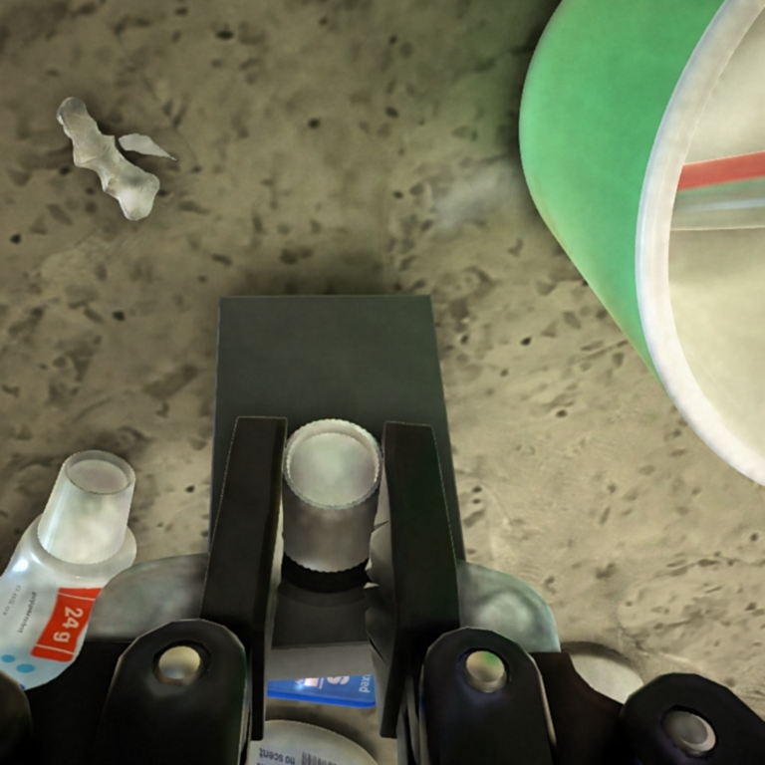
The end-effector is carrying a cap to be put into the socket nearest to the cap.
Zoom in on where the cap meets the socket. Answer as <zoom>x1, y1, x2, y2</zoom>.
<zoom>210, 430, 440, 660</zoom>
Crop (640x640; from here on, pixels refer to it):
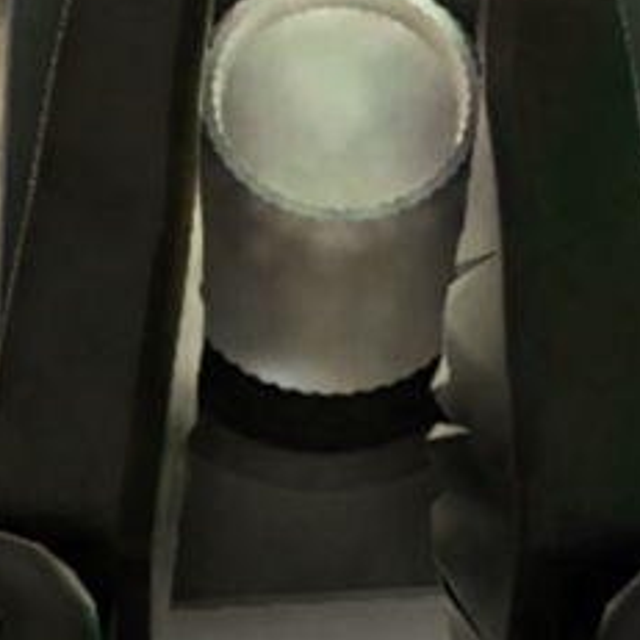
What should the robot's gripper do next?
Swing the cap's tail end 4 degrees nearer to the camera, pivoting on its leading end. Then slide it straight in.
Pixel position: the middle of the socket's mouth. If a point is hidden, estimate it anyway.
(326, 277)
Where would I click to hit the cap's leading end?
(330, 252)
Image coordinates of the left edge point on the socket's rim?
(146, 267)
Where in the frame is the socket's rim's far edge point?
(337, 115)
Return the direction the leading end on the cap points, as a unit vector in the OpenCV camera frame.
[-0.09, 0.59, 0.80]
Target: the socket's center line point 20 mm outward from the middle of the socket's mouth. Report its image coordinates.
(336, 126)
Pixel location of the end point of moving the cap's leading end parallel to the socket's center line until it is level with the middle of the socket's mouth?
(329, 272)
